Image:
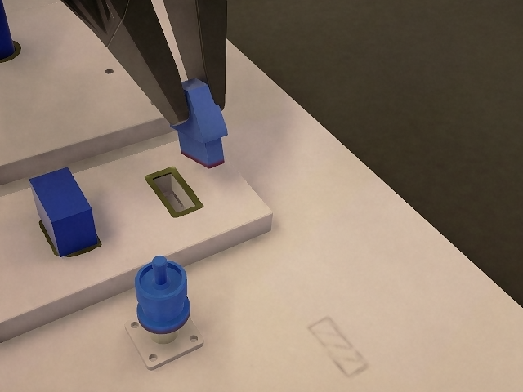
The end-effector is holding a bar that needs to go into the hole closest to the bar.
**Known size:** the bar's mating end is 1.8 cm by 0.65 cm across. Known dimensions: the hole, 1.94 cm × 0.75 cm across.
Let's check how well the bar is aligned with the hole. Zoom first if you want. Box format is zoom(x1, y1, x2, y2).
zoom(100, 60, 290, 250)
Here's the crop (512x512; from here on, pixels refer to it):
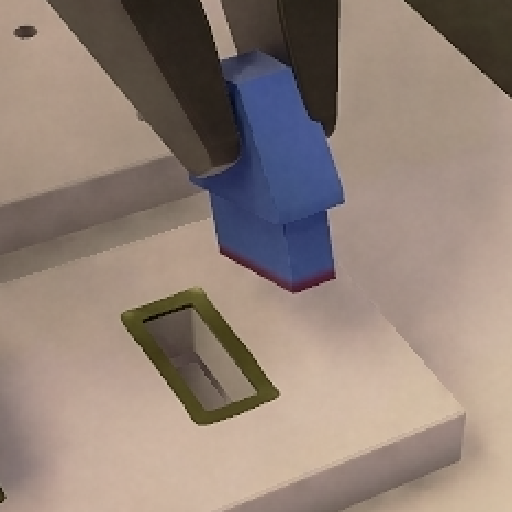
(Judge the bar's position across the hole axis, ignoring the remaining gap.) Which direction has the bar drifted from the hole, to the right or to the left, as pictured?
It has drifted to the right.
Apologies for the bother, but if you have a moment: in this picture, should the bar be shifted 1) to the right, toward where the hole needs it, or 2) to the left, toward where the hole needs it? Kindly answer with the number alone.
2
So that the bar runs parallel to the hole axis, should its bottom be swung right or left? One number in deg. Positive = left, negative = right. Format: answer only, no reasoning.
+6
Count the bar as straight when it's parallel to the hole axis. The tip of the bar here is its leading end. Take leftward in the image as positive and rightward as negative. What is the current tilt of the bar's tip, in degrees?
-6°
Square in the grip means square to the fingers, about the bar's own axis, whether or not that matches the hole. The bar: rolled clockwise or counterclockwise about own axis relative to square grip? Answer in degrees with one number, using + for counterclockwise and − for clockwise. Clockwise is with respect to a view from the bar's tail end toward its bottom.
+8
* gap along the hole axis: 8.8 mm
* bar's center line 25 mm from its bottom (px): x=249, y=76
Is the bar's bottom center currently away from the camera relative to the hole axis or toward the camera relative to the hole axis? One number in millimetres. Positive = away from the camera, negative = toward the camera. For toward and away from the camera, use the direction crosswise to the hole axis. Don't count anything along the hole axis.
+6.9
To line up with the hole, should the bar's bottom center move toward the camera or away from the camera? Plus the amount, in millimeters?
toward, 6.9 mm
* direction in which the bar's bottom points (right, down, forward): [0.08, 0.88, 0.47]
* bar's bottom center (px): x=276, y=265
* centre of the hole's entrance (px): x=199, y=355
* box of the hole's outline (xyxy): [139, 301, 261, 413]
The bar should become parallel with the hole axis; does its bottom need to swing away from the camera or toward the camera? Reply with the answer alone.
away
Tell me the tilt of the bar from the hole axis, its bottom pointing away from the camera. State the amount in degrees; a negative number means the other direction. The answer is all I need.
-16
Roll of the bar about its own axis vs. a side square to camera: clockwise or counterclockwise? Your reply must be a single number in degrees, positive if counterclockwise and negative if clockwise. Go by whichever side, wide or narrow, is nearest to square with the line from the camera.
+29
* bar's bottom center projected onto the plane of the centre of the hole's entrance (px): x=276, y=317
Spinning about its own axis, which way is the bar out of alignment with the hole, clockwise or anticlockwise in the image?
It's out anticlockwise.
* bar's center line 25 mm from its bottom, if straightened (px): x=274, y=100
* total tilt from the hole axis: 17°
